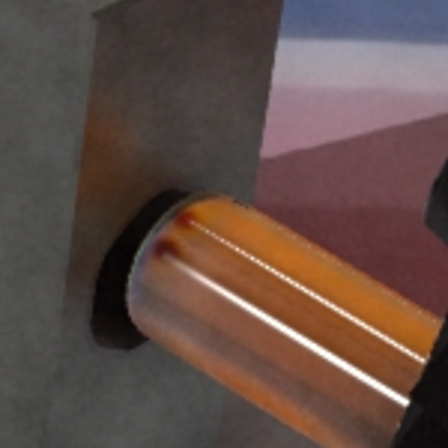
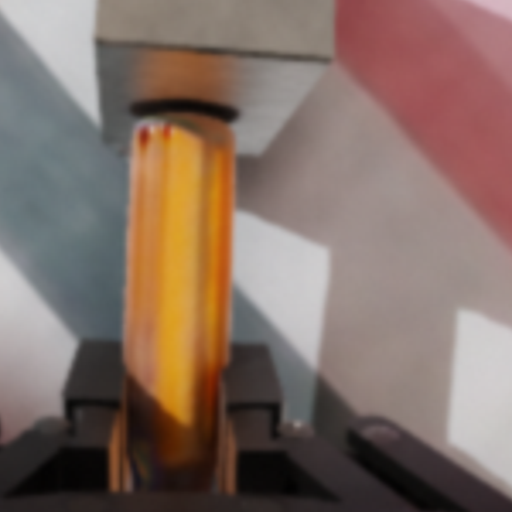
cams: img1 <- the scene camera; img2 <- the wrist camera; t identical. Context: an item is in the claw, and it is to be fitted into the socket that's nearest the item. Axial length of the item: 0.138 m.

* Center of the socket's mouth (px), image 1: (149, 270)
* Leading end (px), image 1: (160, 248)
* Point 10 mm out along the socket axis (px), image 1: (237, 317)
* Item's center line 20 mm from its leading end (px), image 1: (339, 356)
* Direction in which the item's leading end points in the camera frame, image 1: [-0.83, -0.49, 0.28]
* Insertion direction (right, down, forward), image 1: [-0.83, -0.43, 0.34]
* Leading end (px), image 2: (185, 114)
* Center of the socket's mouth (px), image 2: (184, 112)
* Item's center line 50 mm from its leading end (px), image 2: (173, 471)
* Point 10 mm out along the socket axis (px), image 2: (180, 182)
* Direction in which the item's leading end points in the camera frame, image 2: [0.03, -0.99, 0.17]
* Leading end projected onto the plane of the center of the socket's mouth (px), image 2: (185, 108)
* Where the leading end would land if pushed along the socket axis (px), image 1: (152, 244)
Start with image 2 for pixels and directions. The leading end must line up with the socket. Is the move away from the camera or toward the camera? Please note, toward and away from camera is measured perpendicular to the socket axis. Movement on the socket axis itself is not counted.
Away
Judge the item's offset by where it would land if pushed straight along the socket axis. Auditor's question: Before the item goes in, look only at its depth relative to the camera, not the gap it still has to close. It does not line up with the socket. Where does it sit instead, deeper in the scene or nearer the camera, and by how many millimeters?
Nearer the camera, 3 mm
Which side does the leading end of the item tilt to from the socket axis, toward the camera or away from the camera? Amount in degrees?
Toward, 4°
